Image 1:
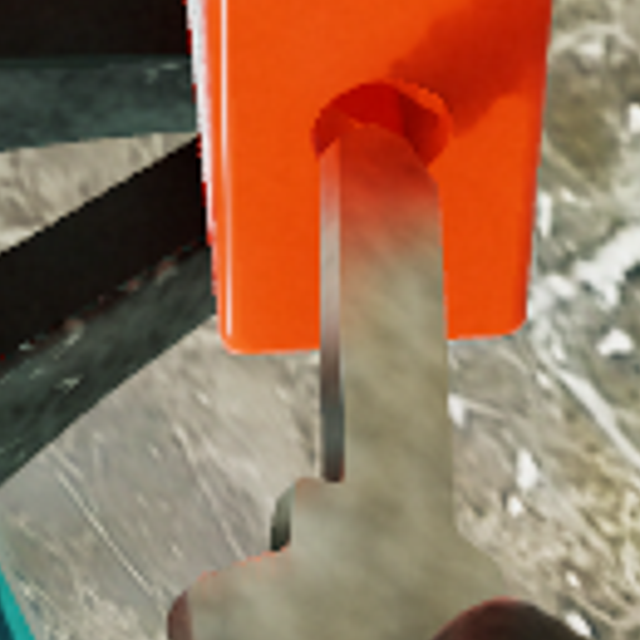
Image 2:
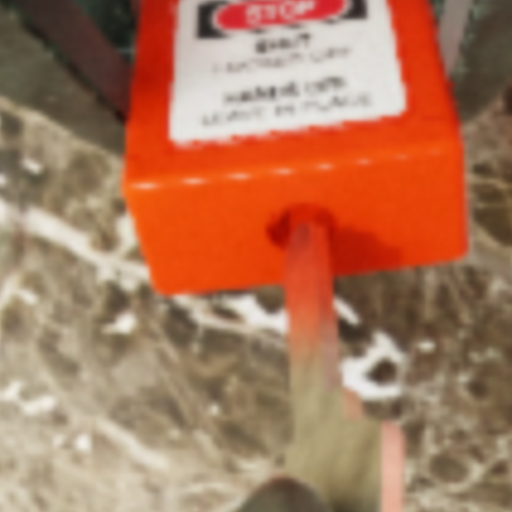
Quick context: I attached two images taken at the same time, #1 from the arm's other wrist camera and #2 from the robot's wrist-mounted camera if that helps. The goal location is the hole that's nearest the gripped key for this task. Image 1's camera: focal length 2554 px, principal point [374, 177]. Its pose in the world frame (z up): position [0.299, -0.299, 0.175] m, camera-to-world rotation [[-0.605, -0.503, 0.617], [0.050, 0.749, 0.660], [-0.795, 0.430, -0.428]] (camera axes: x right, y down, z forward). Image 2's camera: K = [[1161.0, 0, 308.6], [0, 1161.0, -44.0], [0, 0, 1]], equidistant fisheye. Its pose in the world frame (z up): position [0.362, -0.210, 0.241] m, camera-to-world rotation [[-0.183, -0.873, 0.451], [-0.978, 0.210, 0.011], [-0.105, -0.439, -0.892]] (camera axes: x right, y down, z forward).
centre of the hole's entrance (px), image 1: [381, 132]
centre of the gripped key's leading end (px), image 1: [379, 139]
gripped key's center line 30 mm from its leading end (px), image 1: [388, 536]
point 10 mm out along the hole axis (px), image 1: [401, 252]
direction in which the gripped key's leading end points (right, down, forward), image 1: [-0.01, -0.68, 0.73]
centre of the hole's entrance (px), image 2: [301, 228]
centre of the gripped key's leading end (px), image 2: [302, 231]
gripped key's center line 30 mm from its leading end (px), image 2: [320, 428]
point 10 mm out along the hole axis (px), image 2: [306, 292]
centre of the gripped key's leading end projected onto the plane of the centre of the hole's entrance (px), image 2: [302, 227]
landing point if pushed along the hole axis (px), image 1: [377, 131]
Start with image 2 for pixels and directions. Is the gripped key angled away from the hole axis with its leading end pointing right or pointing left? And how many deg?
left, 1°
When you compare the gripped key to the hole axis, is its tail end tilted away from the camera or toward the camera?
toward
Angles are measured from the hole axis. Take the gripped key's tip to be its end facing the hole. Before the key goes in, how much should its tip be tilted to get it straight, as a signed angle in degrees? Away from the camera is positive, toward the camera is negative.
-6°
